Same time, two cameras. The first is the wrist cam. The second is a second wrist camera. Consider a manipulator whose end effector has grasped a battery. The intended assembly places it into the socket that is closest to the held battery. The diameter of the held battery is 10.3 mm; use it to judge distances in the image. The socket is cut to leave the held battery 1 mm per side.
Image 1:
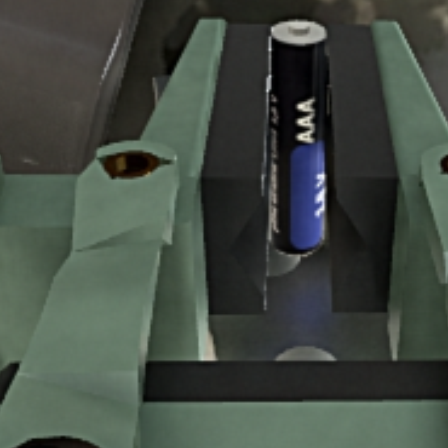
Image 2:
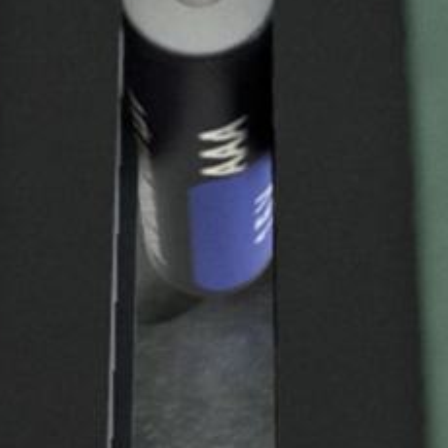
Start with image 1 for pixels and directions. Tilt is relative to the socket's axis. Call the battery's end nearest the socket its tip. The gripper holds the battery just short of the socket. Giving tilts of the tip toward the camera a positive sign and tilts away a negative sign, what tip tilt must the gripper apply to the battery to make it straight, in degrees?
-8°
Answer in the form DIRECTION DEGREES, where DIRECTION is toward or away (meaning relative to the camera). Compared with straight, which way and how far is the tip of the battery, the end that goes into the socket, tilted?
toward 8
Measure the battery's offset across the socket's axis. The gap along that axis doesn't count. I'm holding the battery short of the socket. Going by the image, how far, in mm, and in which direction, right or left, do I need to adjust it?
5.3 mm, left
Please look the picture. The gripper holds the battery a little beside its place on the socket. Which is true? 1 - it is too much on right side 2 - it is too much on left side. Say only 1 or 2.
1
